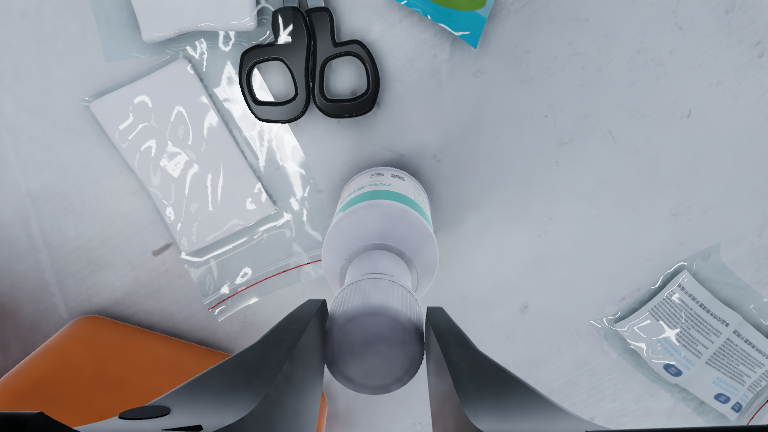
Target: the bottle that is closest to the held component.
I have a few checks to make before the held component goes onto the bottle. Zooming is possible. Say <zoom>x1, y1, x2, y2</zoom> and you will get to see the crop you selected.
<zoom>330, 210, 490, 370</zoom>
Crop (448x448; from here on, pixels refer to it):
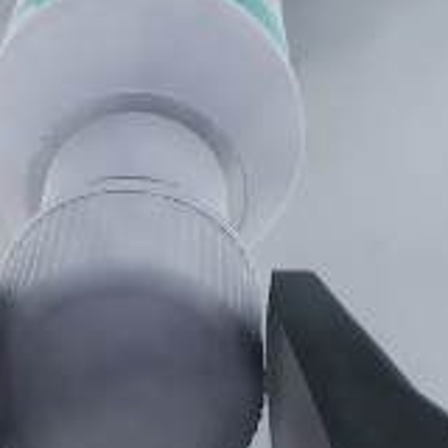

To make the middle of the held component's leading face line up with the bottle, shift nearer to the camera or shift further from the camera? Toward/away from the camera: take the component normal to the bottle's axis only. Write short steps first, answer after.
Leading end at [128, 302], bottle at [130, 266]
Gap along the axis ≈ 12.8 mm
Pushed straight on, it lands at [132, 245]
Its miss has a component of 20.6 px nearer to the camera
Scale that way ≈ 7.79 px/mm
Offset = 20.6 / 7.79 = 2.6 mm
Answer: Further

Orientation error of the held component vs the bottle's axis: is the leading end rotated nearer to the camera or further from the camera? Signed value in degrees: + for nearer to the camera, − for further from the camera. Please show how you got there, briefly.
Leading end at [128, 302]
20 mm back along its center line: [120, 395]
If it were straight, that would be at [120, 408]
The difference has a component of 12.7 px nearer to the camera
At about 9.19 px/mm, that's 12.7 / 9.19 = 1.4 mm
Its rear end leans asin(1.4 / 20) = 4° that way, so its leading end points further from the camera
Answer: -4
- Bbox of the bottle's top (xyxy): [31, 175, 229, 353]
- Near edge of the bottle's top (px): [137, 175]
